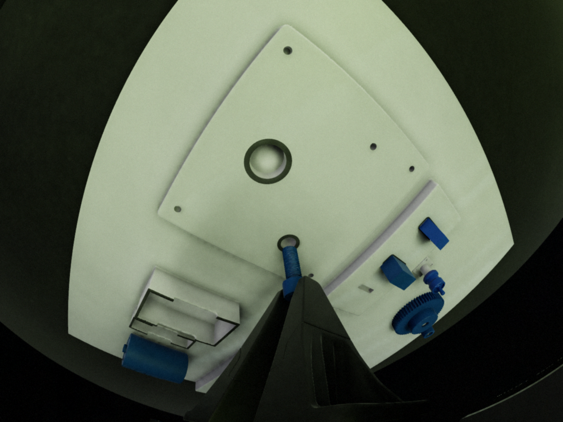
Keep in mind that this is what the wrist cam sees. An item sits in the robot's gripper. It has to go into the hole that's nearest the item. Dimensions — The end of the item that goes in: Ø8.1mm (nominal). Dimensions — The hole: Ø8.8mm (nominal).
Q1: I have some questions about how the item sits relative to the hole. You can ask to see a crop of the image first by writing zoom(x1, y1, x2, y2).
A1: zoom(230, 220, 330, 320)
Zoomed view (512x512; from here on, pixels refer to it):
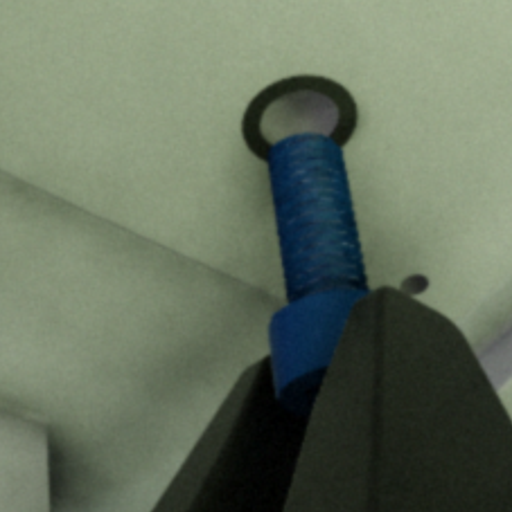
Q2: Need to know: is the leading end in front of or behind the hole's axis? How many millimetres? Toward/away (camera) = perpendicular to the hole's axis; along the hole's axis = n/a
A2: Behind, 0.3 mm
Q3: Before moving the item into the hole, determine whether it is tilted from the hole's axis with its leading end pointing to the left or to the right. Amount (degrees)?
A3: Right, 4°
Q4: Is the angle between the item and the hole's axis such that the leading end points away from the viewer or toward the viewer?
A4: Toward
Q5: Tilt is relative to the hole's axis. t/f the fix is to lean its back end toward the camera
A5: true
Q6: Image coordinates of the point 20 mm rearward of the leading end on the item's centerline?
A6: (331, 317)
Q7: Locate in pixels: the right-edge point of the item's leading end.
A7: (342, 147)
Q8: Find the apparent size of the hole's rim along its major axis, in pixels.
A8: 80 px
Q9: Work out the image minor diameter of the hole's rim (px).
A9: 62 px
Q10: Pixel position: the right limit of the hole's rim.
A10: (339, 112)
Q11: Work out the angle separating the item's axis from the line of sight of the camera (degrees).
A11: 54°
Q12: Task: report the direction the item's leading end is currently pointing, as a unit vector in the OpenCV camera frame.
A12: [-0.11, -0.70, 0.71]
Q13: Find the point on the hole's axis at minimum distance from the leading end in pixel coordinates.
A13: (308, 152)
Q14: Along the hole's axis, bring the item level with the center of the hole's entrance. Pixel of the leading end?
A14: (296, 125)
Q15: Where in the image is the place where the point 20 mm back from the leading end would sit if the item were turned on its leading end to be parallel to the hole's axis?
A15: (339, 287)
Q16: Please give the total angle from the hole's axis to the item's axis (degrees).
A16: 14°
